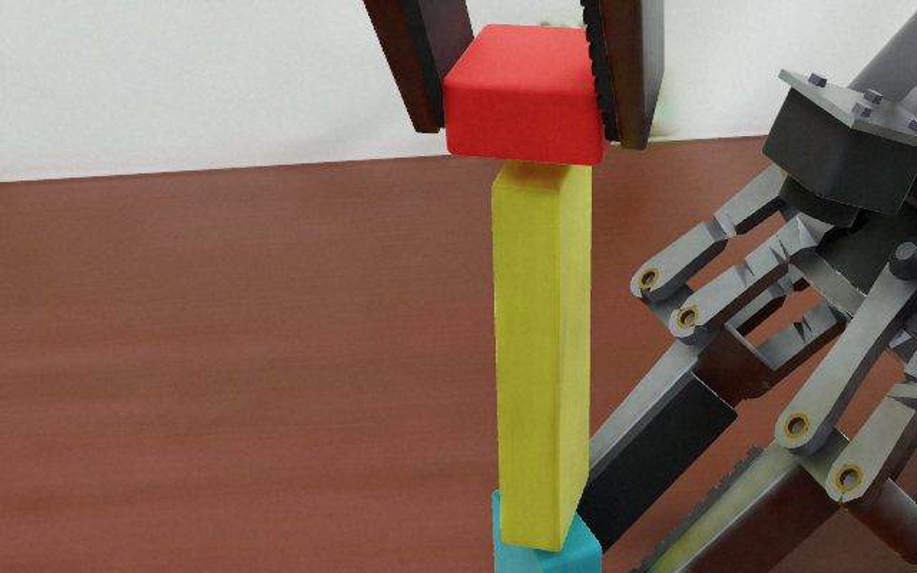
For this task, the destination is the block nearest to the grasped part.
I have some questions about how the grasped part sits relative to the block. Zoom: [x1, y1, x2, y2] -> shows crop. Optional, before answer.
[400, 0, 700, 300]
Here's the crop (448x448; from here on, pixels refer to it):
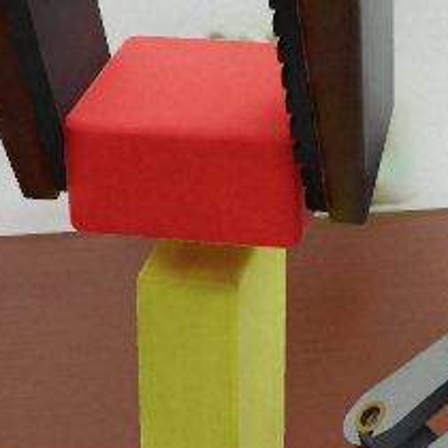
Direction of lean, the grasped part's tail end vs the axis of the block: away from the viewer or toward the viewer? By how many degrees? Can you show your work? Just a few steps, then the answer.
If it were straight, the grasped part would be seen about 64° from end-on
It's seen about 65° from end-on
Its tail end leans 65 - 64 = 1° away from the viewer, so its leading end points toward the viewer
=> Away, 1°
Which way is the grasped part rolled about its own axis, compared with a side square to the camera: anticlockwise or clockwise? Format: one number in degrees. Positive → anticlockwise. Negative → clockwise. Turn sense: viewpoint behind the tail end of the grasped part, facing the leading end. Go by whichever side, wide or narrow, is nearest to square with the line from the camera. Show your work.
Across its leading end, its midline runs from [100, 184] to [325, 201]
Square to the camera, that would run from [95, 198] to [327, 187]
So it's rolled about 16° clockwise
=> -16
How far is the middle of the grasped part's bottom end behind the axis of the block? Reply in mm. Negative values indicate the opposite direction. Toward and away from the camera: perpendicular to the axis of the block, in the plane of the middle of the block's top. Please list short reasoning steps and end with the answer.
Leading end at [211, 192], block at [213, 231]
Gap along the axis ≈ 6.7 mm
Pushed straight on, it lands at [212, 240]
Its miss has a component of 9.0 px toward the viewer
Scale that way ≈ 3.54 px/mm
Offset = 9.0 / 3.54 = 2.5 mm
=> -2.5
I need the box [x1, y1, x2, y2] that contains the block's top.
[134, 179, 288, 286]
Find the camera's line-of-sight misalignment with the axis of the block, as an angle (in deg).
63°
